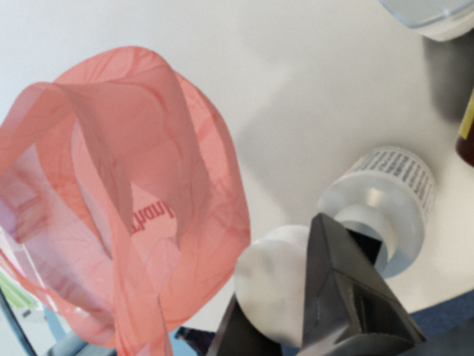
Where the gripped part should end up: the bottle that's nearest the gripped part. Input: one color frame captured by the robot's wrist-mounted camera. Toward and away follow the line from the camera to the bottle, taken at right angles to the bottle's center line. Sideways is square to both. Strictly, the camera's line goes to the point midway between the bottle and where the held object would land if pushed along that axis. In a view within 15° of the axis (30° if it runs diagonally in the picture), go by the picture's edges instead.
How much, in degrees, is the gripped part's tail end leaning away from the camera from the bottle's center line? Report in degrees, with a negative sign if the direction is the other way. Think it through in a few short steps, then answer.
Leading end at (302, 278)
10 mm back along its center line: (289, 291)
If it were straight, that would be at (291, 293)
The difference has a component of 0.4 px toward the camera
At about 2.31 px/mm, that's 0.4 / 2.31 = 0.2 mm
Its tail end leans asin(0.2 / 10) = 1° that way, so its leading end points away from the camera
Answer: -1

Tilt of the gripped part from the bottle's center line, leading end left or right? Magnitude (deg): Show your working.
Leading end at (302, 278)
10 mm back along its center line: (289, 291)
If it were straight, that would be at (291, 293)
The difference has a component of 3.4 px left
At about 3.01 px/mm, that's 3.4 / 3.01 = 1.1 mm
Its tail end leans asin(1.1 / 10) = 6° that way, so its leading end points right
Answer: Right, 6°

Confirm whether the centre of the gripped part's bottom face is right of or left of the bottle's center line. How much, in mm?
Left, 10.8 mm

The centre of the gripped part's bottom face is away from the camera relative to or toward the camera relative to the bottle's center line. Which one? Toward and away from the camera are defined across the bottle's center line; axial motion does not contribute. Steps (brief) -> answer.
Leading end at (302, 278), bottle at (353, 253)
Gap along the axis ≈ 42.5 mm
Pushed straight on, it lands at (338, 230)
Its miss has a component of 10.4 px toward the camera
Scale that way ≈ 1.98 px/mm
Offset = 10.4 / 1.98 = 5.3 mm
Answer: Toward
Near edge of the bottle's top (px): (371, 227)
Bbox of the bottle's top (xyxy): [320, 220, 387, 284]
